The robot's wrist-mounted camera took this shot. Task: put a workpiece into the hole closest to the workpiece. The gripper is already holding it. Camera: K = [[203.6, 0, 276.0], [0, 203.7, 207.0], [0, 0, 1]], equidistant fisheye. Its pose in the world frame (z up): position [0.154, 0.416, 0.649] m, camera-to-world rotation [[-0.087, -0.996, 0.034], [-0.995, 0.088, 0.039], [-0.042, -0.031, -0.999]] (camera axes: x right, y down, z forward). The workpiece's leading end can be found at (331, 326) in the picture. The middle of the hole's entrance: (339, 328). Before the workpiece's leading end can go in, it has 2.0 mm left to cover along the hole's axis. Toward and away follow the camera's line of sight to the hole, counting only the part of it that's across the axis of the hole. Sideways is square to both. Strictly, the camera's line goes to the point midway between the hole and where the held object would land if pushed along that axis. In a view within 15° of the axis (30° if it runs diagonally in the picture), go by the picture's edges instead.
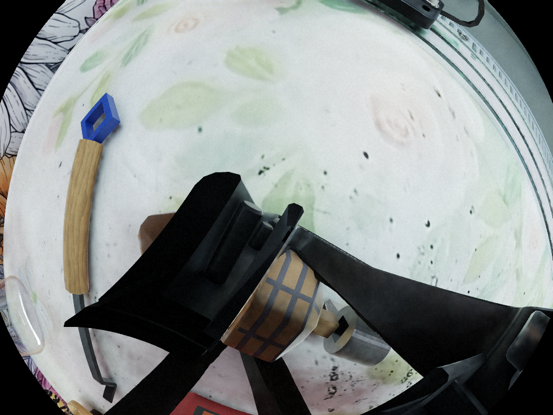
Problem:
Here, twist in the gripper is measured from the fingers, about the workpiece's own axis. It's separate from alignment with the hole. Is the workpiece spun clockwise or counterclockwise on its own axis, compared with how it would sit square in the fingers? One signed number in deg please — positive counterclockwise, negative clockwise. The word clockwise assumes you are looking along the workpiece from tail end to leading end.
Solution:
1
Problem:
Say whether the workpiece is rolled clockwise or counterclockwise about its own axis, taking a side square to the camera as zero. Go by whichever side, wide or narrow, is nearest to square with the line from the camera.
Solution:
clockwise
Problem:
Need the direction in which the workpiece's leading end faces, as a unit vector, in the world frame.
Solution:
[-0.57, -0.81, -0.12]
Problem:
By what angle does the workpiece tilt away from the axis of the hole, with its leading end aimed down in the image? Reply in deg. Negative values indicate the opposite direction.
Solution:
-3
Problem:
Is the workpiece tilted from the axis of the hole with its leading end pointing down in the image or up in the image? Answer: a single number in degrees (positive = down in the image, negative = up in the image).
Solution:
-3
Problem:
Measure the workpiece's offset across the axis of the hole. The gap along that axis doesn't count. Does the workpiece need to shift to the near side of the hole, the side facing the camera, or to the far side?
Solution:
near
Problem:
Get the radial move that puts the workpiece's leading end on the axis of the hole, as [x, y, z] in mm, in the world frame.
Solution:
[0.8, -0.6, 2.1]
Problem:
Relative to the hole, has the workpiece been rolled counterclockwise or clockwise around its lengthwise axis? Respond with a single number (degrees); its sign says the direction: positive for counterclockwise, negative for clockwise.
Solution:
-8
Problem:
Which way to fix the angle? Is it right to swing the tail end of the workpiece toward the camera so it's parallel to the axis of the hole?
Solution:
no
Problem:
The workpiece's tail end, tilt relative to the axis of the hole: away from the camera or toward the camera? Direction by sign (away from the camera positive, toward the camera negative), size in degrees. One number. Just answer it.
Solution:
-6
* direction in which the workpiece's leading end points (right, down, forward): [0.86, 0.50, 0.07]
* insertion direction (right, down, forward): [0.86, 0.51, -0.05]
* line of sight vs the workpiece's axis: 57 deg
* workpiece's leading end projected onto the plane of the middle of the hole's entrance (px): (336, 328)
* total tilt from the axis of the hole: 7 deg
